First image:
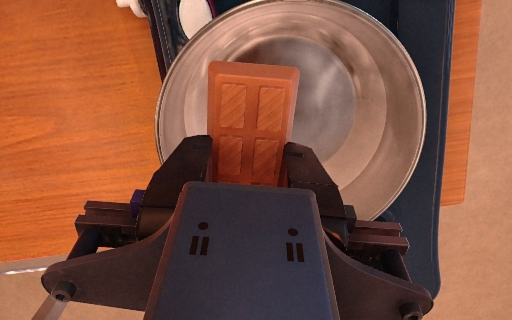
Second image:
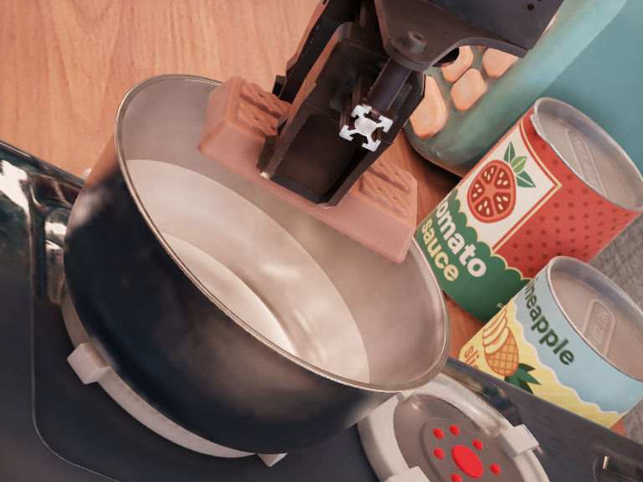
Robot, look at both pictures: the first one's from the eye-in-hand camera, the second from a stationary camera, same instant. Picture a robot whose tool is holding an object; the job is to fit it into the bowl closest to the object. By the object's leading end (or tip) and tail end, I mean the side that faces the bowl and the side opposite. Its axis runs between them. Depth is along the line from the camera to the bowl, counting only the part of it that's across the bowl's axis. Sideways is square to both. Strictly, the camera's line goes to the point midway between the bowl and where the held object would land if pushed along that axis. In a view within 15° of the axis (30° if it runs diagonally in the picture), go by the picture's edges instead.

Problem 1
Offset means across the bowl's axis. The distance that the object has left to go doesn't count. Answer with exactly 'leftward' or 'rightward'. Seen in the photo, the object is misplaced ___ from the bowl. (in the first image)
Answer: leftward
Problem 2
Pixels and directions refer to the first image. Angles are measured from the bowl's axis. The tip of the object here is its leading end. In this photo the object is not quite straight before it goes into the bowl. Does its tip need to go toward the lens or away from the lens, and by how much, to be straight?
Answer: Away from the lens, 5°
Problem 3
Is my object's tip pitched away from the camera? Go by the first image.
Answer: No.
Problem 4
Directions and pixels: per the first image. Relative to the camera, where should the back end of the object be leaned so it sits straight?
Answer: Toward the camera
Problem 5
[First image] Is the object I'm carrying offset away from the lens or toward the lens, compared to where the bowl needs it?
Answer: It's offset toward the lens.
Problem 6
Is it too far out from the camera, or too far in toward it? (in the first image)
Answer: Too far in toward the camera, 2 mm.
